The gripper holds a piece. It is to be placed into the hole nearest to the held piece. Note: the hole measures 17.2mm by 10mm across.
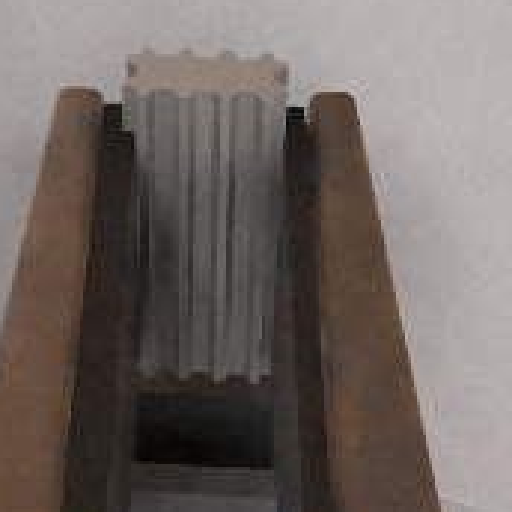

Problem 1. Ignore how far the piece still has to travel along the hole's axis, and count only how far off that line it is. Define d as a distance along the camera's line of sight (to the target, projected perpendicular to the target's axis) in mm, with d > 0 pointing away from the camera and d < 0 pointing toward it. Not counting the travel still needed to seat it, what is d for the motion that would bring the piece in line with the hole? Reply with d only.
-3.4
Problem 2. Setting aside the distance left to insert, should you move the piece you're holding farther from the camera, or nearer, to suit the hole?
Nearer
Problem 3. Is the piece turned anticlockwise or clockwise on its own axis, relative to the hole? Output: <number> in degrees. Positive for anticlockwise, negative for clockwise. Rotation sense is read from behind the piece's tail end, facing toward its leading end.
1
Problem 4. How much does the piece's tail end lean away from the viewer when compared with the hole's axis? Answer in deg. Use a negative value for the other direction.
-4
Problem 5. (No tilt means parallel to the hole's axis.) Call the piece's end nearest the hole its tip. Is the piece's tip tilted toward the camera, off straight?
No.
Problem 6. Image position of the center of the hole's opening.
(202, 429)
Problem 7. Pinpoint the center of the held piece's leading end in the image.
(201, 354)
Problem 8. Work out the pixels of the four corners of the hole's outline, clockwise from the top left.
(124, 390), (288, 399), (284, 471), (113, 461)
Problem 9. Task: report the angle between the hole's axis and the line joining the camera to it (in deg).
44
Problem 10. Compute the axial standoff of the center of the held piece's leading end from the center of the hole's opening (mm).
7.3
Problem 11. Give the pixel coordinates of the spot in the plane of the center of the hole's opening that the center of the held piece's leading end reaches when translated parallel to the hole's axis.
(201, 405)
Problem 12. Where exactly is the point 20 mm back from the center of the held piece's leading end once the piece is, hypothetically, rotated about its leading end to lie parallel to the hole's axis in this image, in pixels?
(201, 198)
